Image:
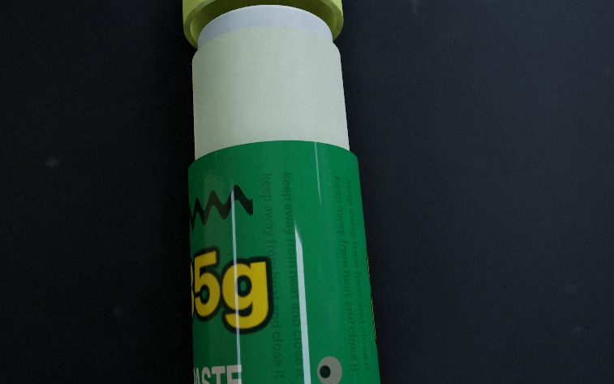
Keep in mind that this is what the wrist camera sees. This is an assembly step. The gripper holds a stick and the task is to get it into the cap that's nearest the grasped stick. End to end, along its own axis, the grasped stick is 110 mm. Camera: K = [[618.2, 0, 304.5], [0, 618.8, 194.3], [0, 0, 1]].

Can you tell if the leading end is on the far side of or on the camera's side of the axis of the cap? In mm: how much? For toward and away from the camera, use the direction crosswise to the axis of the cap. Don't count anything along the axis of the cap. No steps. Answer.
camera's side, 2 mm
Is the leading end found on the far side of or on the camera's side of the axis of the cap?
camera's side
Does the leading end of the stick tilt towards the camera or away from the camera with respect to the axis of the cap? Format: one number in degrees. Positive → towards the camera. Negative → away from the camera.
-1.4
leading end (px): (265, 39)
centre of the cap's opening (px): (264, 30)
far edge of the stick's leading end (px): (267, 70)
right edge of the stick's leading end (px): (331, 36)
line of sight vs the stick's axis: 61.0 deg
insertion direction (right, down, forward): [-0.08, -0.97, 0.23]
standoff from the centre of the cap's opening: 3 mm
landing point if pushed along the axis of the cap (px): (264, 24)
